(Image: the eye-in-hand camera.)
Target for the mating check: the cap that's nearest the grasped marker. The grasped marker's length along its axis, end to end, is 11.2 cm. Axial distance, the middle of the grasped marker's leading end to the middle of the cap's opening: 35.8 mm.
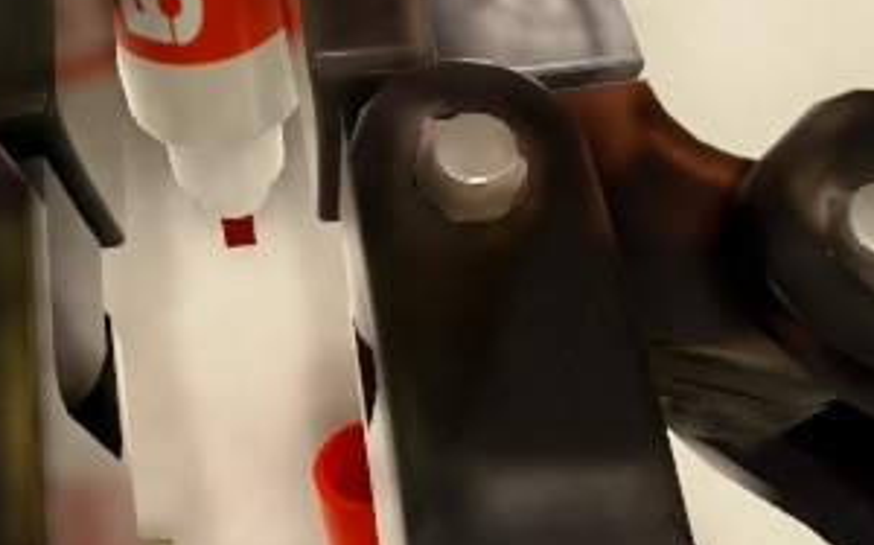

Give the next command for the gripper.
Tilt the grasped marker's back end 6° left and 13° to the far side, pivoting on its leading end. Move the grasped marker 6.7 mm right and 4.1 mm to the near side. Then guide it straight in.
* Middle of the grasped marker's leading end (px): [240, 235]
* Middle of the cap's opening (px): [371, 462]
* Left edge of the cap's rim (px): [324, 476]
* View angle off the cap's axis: 40°
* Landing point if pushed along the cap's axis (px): [312, 453]
